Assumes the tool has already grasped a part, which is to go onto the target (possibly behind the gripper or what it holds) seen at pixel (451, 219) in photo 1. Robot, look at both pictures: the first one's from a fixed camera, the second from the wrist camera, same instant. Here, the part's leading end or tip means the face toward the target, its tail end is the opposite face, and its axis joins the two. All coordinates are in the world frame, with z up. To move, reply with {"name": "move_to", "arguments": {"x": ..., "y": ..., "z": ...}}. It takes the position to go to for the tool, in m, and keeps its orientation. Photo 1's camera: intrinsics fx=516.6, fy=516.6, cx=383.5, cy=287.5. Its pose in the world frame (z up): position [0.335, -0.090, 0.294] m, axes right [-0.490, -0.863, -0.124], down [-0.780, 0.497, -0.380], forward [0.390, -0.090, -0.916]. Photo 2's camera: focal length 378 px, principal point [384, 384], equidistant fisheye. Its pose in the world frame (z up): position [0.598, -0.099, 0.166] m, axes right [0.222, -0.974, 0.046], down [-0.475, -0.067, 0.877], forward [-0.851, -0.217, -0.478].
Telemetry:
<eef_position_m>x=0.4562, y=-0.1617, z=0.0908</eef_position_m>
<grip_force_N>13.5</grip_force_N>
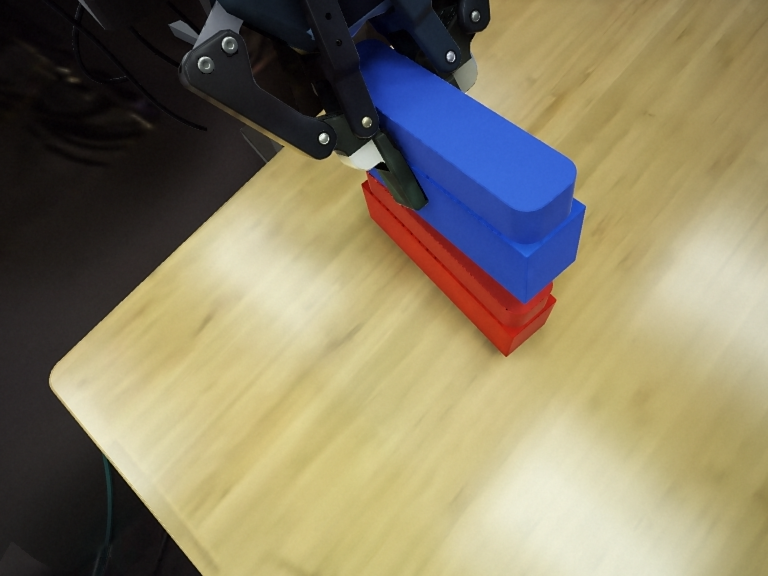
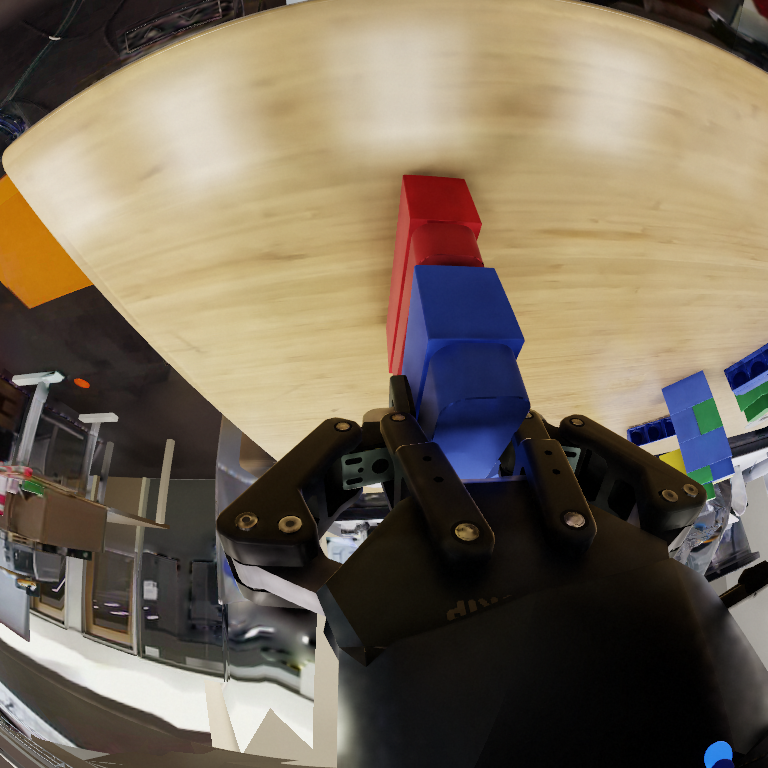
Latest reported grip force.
13.5 N

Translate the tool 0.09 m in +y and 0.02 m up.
{"name": "move_to", "arguments": {"x": 0.4562, "y": -0.0717, "z": 0.1108}}
